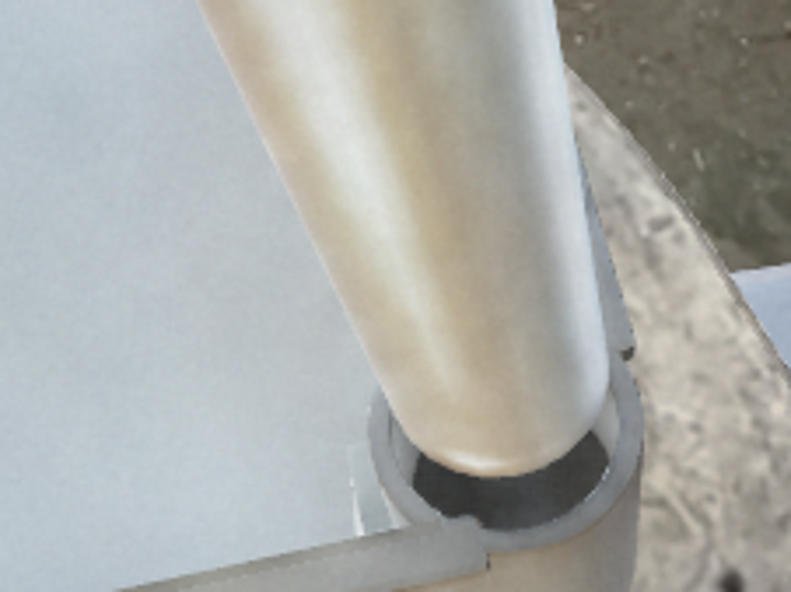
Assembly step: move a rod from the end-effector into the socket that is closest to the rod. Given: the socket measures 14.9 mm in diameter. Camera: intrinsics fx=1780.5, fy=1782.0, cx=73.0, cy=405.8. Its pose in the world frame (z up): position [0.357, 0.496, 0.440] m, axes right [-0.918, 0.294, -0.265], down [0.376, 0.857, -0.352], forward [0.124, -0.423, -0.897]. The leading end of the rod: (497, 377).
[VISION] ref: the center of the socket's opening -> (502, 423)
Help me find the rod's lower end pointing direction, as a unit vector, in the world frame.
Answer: [-0.06, 0.01, -1.00]
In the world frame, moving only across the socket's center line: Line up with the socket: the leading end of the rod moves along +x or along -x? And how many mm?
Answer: 1 mm +x
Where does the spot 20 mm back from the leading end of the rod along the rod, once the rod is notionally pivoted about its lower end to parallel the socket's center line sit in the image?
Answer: (478, 246)
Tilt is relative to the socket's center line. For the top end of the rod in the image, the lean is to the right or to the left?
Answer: left
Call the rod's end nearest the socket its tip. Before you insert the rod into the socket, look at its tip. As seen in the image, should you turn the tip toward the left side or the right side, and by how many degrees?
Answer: The left side, 3 degrees
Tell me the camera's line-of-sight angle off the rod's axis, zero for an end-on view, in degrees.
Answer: 22
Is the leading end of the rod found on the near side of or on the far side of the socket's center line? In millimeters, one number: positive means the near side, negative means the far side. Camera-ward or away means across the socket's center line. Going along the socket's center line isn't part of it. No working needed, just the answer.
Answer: -2
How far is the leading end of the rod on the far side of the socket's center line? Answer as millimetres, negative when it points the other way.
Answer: 2
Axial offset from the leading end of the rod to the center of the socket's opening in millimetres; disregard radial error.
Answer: 3 mm
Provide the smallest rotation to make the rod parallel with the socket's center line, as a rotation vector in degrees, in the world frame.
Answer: [-1, -3, 0]
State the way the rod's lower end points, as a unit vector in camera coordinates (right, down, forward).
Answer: [0.32, 0.34, 0.88]
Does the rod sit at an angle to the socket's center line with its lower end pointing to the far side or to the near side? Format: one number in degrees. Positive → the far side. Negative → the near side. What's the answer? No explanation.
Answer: 0
